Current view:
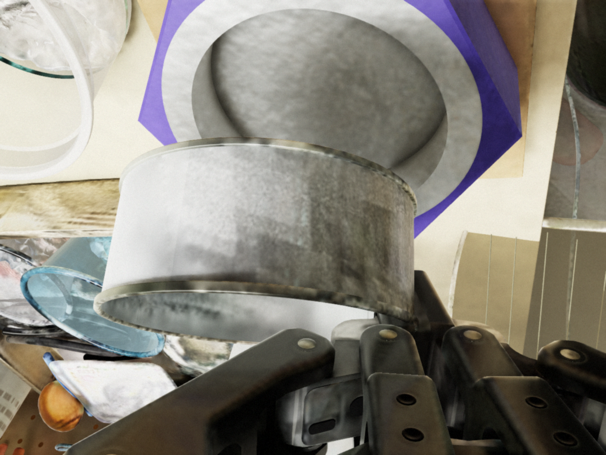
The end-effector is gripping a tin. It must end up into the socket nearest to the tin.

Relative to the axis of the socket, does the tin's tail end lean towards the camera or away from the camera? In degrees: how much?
Away, 19°
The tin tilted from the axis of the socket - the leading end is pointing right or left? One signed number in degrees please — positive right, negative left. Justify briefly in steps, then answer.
Leading end at (269, 204)
30 mm back along its center line: (260, 305)
If it were straight, that would be at (242, 288)
The difference has a component of 22.4 px right
At about 3.75 px/mm, that's 22.4 / 3.75 = 6.0 mm
Its tail end leans asin(6.0 / 30) = 12° that way, so its leading end points left
=> -12
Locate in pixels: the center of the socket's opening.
(315, 129)
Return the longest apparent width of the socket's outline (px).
260 px
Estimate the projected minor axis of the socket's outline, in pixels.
200 px
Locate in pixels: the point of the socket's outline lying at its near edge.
(352, 15)
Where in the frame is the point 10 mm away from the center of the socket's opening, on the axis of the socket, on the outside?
(309, 148)
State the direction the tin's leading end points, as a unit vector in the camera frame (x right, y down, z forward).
[0.06, -0.94, 0.32]
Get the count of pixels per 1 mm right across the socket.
3.0
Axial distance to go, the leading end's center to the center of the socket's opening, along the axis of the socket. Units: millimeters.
37.9 mm
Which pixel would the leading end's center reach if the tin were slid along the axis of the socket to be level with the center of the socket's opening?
(296, 121)
